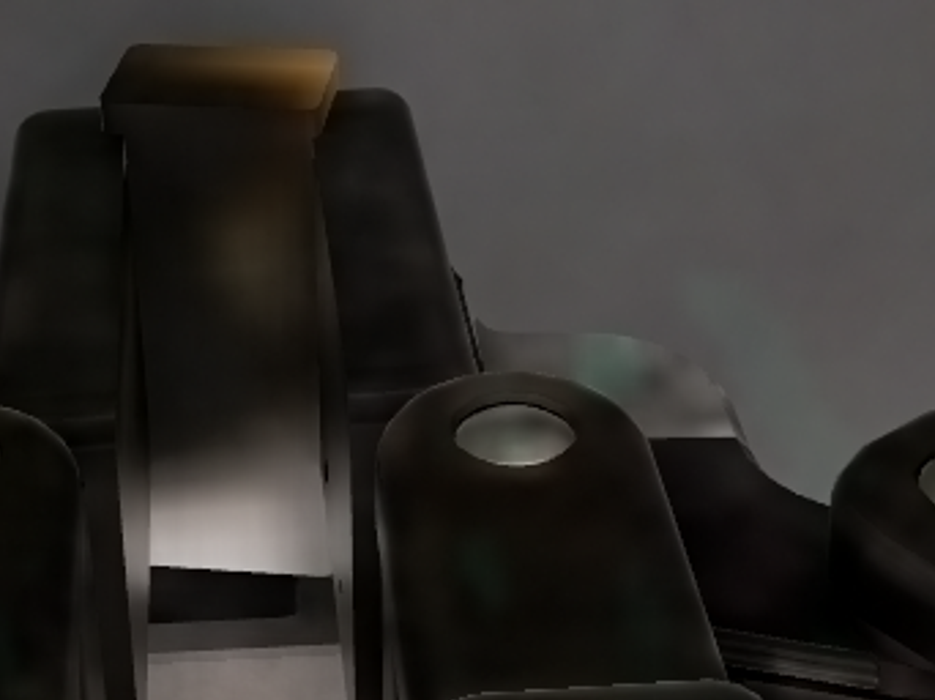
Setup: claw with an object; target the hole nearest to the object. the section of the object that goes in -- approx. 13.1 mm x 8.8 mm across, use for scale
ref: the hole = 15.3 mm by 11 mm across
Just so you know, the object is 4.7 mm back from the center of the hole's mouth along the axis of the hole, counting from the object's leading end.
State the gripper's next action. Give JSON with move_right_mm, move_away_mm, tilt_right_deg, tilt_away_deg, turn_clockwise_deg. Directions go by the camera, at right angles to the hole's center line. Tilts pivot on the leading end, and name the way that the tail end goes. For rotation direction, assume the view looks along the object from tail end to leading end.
{"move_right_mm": -4.1, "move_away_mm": 2.7, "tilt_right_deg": 0, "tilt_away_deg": 11, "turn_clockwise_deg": -10}
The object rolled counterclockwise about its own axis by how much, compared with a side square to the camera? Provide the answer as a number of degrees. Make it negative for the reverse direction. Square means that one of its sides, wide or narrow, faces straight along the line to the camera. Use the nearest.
-11
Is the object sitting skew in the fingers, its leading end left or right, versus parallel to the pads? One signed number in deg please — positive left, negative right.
0
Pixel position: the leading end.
(243,530)
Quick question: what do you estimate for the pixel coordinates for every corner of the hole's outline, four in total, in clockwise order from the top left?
(72,556), (297,544), (301,616), (60,628)
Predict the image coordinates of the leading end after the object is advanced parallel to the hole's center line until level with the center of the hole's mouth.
(247,599)
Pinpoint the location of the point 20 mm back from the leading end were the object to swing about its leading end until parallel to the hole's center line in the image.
(227,229)
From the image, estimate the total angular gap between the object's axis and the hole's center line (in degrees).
11
